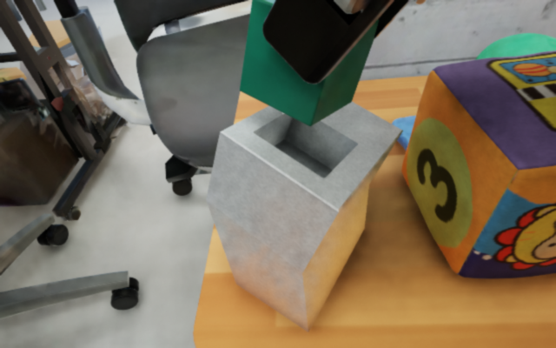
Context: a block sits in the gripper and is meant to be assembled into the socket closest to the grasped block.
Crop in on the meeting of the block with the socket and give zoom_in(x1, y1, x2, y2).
zoom_in(140, 0, 440, 300)
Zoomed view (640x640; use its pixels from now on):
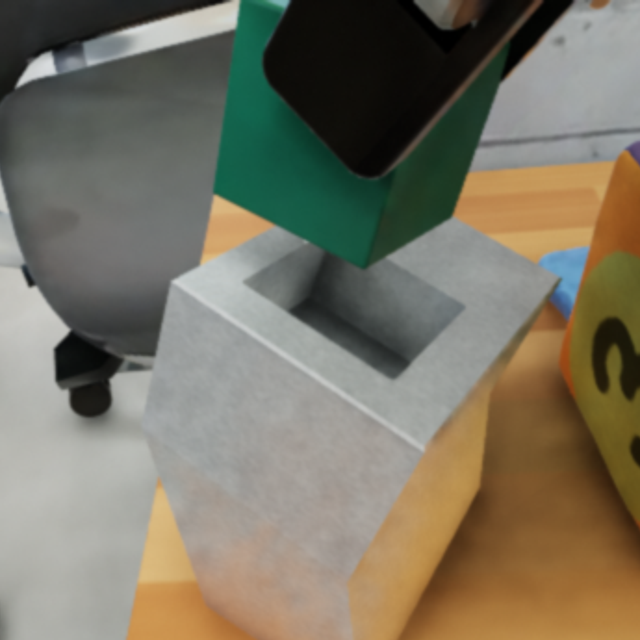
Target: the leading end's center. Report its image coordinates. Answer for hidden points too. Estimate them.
[336, 207]
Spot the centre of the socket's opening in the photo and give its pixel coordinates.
[360, 294]
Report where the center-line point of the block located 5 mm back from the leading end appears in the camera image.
[343, 178]
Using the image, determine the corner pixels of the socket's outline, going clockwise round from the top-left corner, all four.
[240, 281], [334, 226], [467, 306], [393, 381]
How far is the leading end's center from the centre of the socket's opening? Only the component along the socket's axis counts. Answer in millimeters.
13.9 mm
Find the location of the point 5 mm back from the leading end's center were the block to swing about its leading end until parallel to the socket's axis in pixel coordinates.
[346, 180]
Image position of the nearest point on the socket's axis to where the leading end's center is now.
[388, 228]
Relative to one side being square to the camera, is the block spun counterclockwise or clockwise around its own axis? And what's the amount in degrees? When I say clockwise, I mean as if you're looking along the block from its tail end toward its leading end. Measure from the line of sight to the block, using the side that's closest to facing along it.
clockwise, 28°
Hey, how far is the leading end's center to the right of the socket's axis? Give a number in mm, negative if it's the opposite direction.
-9.1
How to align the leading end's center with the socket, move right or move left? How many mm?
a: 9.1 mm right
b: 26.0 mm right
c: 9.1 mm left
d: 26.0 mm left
a
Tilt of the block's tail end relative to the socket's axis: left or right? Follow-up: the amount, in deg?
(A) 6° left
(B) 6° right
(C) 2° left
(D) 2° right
A
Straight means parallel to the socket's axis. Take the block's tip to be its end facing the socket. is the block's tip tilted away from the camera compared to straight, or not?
no
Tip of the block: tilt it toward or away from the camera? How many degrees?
Away, 3°
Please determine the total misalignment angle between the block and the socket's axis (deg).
7°
